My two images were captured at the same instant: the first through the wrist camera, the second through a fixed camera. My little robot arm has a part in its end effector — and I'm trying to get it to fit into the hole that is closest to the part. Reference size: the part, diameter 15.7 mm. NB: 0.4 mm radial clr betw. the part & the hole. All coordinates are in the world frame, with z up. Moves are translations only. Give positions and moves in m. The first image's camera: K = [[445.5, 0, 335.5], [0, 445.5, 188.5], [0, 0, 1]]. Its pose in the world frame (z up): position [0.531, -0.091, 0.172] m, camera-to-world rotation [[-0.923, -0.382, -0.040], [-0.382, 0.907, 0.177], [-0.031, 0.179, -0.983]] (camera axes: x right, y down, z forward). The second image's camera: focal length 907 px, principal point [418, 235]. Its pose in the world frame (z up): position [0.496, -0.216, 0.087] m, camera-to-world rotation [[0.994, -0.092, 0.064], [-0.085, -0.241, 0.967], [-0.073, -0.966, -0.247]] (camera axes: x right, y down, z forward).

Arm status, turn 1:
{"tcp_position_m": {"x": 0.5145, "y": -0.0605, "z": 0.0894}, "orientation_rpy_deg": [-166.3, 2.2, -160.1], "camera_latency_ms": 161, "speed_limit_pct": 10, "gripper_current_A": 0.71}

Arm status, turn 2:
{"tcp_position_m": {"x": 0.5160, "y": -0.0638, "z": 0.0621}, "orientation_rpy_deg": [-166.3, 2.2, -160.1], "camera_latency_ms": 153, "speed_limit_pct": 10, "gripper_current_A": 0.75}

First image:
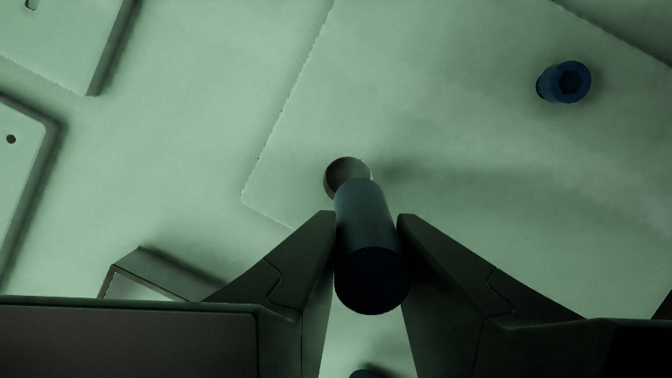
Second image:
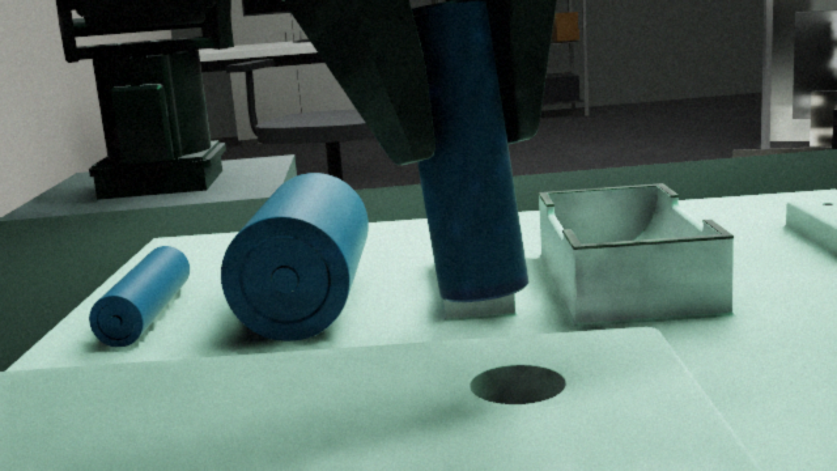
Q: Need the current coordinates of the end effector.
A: {"x": 0.5160, "y": -0.0638, "z": 0.0621}
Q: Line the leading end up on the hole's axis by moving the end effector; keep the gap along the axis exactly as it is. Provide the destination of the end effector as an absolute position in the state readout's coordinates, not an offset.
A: {"x": 0.5206, "y": -0.0657, "z": 0.0621}
